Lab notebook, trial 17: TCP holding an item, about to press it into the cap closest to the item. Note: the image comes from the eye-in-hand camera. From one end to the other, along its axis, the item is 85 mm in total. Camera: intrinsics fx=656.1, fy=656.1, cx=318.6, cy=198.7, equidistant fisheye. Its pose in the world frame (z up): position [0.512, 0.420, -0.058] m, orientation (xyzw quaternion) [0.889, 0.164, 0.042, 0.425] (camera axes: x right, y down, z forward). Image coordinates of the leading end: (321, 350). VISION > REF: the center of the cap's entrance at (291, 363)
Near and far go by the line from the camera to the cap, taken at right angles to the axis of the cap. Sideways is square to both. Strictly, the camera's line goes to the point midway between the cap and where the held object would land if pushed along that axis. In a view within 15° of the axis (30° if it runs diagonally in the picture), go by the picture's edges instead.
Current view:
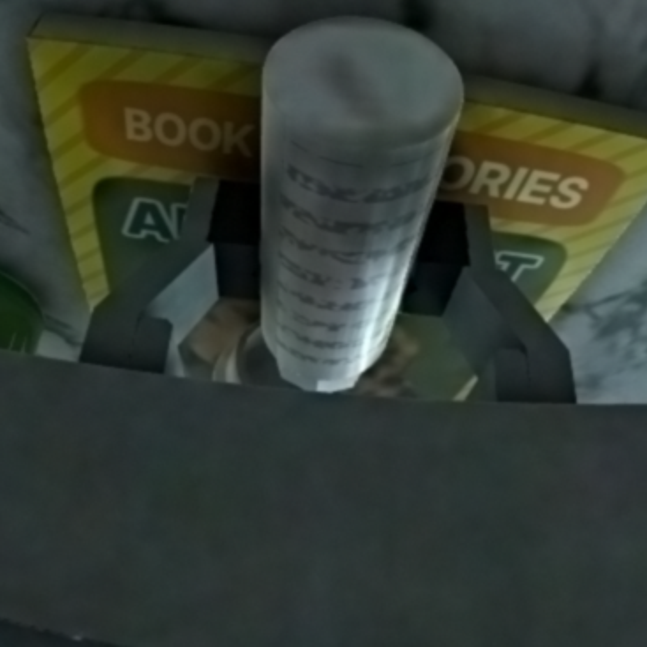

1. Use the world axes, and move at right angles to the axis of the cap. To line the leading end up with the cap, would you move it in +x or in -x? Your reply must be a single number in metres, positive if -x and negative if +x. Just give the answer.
+0.0044

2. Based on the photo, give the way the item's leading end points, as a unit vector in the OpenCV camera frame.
[-0.07, 0.64, 0.76]

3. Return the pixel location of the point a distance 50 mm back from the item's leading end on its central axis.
(341, 223)

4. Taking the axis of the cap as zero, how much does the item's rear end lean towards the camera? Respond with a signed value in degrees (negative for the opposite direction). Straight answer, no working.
+8.3

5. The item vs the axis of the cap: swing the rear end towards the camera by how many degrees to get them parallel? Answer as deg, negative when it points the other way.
-8.3

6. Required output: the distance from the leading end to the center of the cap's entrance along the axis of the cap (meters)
0.0102 m

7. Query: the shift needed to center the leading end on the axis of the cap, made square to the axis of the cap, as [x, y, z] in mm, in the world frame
[-4.4, 0.0, -0.1]

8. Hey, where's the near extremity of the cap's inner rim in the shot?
(263, 399)

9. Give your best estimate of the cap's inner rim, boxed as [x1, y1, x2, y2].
[242, 320, 338, 410]

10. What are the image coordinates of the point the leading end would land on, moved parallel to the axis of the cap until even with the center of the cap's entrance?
(307, 367)

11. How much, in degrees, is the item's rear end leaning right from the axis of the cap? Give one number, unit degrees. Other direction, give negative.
-12.8

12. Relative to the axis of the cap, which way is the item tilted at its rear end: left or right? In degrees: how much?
left, 12.8°

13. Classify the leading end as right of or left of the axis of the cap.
right

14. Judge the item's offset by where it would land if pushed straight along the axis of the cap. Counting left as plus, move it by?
3.9 mm

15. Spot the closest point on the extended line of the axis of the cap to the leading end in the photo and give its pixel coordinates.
(303, 346)
